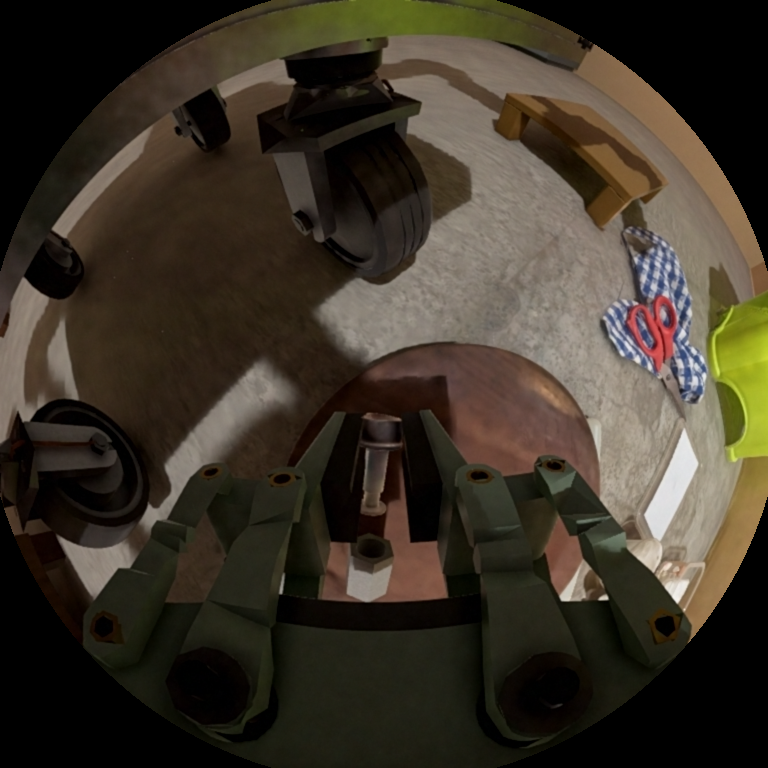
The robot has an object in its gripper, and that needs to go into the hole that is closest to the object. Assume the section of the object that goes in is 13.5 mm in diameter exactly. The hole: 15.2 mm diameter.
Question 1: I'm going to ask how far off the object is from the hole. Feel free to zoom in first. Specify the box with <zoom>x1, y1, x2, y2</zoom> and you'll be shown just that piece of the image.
<zoom>270, 400, 500, 630</zoom>
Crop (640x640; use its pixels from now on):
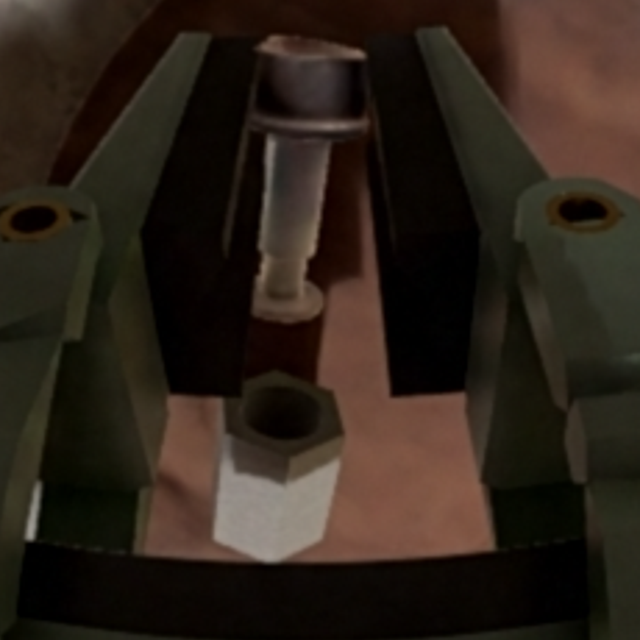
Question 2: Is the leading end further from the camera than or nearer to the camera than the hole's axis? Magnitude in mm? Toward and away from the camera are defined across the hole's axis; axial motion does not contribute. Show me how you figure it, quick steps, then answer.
Leading end at (279, 304), hole at (282, 411)
Gap along the axis ≈ 28.0 mm
Pushed straight in, it lands at (262, 425)
Its miss has a component of 16.5 px nearer to the camera
Scale that way ≈ 3.63 px/mm
Offset = 16.5 / 3.63 = 4.5 mm
Answer: 4.5 mm nearer
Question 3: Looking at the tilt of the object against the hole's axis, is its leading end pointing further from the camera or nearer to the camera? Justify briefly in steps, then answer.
If it were straight, the object would be seen about 55° from end-on
It's seen about 61° from end-on
Its back end leans 61 - 55 = 6° further from the camera, so its leading end points nearer to the camera
Answer: Nearer
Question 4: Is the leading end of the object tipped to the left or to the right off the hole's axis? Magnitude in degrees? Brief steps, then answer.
Leading end at (279, 304)
30 mm back along its center line: (300, 127)
If it were straight, that would be at (302, 134)
The difference has a component of 3.9 px to the left
At about 6.85 px/mm, that's 3.9 / 6.85 = 0.6 mm
Its back end leans asin(0.6 / 30) = 1° that way, so its leading end points to the right
Answer: 1° right
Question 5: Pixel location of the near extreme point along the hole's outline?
(278, 439)
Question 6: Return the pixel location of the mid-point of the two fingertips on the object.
(314, 108)
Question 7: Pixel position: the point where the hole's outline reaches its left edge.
(240, 405)
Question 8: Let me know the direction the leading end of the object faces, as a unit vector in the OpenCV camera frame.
[-0.12, 0.99, 0.05]
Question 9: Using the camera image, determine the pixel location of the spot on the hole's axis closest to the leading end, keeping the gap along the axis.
(300, 291)
